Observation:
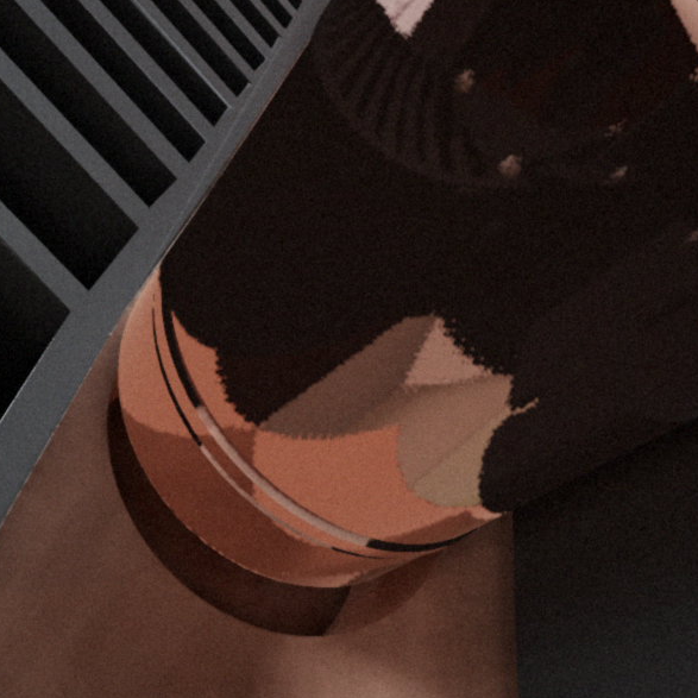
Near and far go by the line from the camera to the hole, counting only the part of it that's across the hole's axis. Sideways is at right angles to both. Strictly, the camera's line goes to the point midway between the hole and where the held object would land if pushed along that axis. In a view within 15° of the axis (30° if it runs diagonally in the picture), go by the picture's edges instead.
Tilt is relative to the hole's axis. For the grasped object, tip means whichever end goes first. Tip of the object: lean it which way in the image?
Right

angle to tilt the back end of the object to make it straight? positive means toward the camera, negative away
+4.5°

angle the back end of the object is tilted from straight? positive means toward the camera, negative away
-4.5°

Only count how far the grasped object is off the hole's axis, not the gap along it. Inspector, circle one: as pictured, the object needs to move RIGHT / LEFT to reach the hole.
Right

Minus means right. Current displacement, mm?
3.0 mm

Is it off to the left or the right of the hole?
left
